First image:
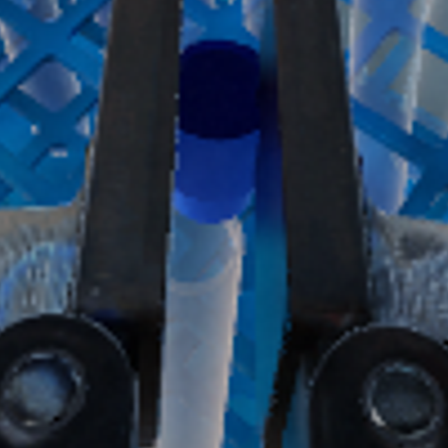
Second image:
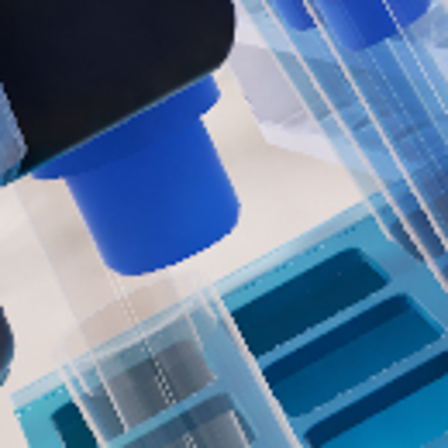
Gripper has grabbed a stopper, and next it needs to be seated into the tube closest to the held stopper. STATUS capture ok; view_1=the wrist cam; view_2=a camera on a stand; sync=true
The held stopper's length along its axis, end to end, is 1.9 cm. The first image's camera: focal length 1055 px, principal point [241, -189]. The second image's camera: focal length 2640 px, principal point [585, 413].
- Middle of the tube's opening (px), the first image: [191, 239]
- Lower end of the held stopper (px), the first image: [210, 188]
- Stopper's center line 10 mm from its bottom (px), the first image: [214, 137]
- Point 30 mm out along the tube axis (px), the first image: [198, 90]
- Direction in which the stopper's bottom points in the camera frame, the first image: [-0.06, 0.79, 0.61]
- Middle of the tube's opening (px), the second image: [129, 317]
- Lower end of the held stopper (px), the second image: [178, 245]
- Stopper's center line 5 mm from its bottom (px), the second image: [147, 178]
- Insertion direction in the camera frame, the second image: [0.41, 0.83, 0.39]
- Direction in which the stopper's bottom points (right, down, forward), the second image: [0.36, 0.86, 0.35]
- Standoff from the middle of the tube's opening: 2 mm
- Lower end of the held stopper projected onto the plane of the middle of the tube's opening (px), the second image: [194, 274]
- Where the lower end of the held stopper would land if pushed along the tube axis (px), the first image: [209, 198]
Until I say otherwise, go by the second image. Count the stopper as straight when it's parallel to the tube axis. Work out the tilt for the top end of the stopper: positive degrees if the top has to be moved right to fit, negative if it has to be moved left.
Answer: -4°
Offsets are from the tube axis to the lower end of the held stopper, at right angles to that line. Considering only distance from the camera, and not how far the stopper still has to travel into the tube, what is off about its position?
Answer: It is too far from the camera
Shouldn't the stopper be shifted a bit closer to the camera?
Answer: Yes
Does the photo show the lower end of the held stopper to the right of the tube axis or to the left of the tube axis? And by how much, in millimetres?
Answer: 5 mm right
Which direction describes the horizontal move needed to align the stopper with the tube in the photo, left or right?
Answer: Left
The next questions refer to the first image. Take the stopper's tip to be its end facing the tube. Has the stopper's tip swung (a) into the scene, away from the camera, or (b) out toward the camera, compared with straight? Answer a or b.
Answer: b
